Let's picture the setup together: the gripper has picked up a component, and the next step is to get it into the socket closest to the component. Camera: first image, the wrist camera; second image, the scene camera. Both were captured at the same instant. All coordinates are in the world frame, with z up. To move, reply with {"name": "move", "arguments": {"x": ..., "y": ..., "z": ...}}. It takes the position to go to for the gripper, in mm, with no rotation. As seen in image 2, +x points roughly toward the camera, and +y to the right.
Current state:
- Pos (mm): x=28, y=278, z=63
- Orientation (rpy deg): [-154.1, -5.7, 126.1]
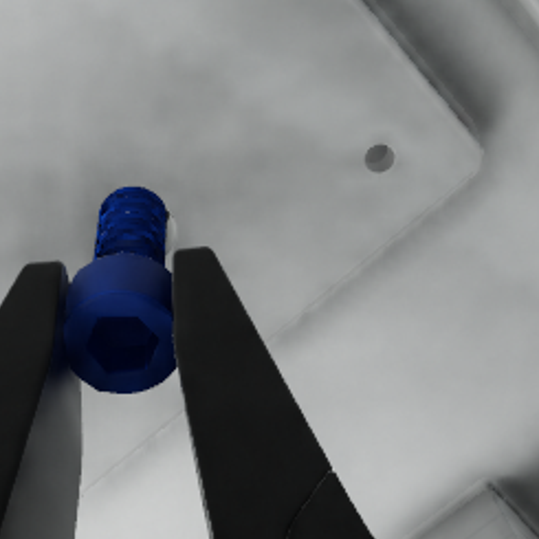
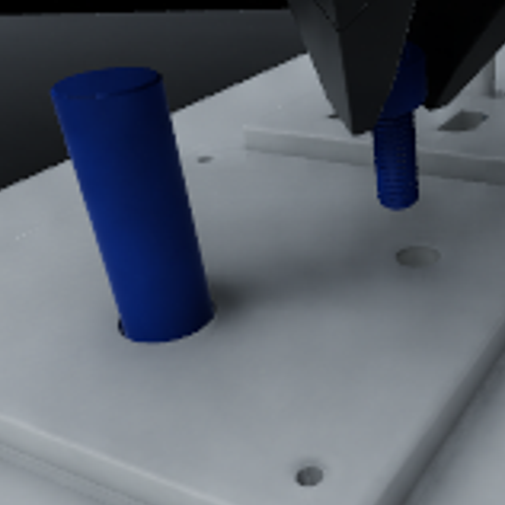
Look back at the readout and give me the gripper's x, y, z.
x=28, y=278, z=63
